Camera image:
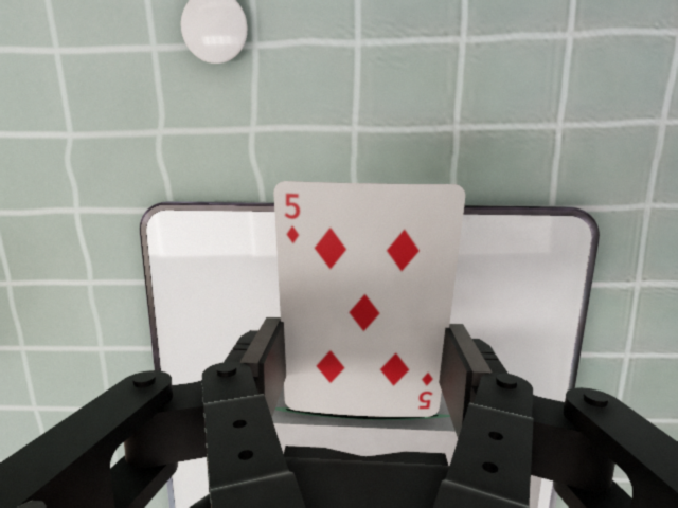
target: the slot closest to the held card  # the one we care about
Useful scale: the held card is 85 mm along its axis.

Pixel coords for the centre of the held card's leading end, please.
(361, 413)
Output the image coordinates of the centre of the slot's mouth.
(361, 415)
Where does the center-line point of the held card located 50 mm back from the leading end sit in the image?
(365, 291)
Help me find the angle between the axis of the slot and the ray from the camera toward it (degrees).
56°
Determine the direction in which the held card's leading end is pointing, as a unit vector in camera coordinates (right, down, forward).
[-0.01, 0.92, 0.39]
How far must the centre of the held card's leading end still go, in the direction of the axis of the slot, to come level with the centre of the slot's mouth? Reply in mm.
4.9 mm
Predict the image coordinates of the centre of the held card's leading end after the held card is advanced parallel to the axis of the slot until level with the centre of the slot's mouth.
(360, 425)
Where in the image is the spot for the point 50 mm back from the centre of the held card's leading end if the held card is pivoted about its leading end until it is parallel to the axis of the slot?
(364, 282)
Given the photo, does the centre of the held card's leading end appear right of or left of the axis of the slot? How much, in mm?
Left, 0.1 mm
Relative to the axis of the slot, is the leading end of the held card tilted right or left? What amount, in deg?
0°
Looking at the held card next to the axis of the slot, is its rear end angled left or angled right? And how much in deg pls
0°
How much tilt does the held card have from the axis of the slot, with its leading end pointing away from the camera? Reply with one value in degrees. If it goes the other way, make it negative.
9
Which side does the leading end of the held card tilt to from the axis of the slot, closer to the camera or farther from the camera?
Farther
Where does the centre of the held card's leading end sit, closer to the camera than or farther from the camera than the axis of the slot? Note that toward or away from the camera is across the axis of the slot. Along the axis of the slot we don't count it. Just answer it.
Closer
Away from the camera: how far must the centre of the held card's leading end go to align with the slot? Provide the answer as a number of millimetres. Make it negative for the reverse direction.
6.4
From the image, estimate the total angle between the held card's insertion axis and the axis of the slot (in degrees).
9°
